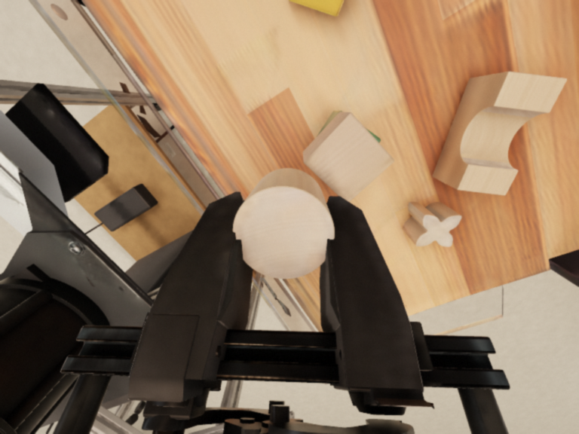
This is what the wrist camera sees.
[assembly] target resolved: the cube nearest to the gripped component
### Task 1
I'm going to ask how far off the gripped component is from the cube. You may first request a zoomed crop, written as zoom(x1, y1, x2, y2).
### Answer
zoom(140, 30, 490, 380)
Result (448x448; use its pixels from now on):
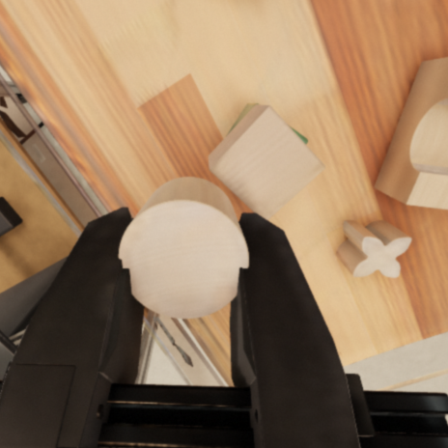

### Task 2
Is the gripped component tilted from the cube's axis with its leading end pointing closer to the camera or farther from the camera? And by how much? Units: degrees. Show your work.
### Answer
If it were straight, the gripped component would be seen about 22° from end-on
It's seen about 17° from end-on
Its rear end leans 22 - 17 = 5° closer to the camera, so its leading end points farther from the camera
Answer: Farther, 5°

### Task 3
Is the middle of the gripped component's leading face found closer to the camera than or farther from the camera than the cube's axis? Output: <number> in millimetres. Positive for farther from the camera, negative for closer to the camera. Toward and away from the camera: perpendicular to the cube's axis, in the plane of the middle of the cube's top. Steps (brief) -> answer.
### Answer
Leading end at [189, 222], cube at [267, 168]
Gap along the axis ≈ 22.2 mm
Pushed straight on, it lands at [192, 200]
Its miss has a component of 8.2 px farther from the camera
Scale that way ≈ 2.68 px/mm
Offset = 8.2 / 2.68 = 3.1 mm
Answer: +3.1

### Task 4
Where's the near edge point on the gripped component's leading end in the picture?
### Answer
[174, 178]

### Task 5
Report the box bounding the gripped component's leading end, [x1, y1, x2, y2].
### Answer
[143, 176, 234, 263]

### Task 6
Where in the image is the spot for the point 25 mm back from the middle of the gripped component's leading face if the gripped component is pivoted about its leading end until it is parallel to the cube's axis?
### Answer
[184, 262]
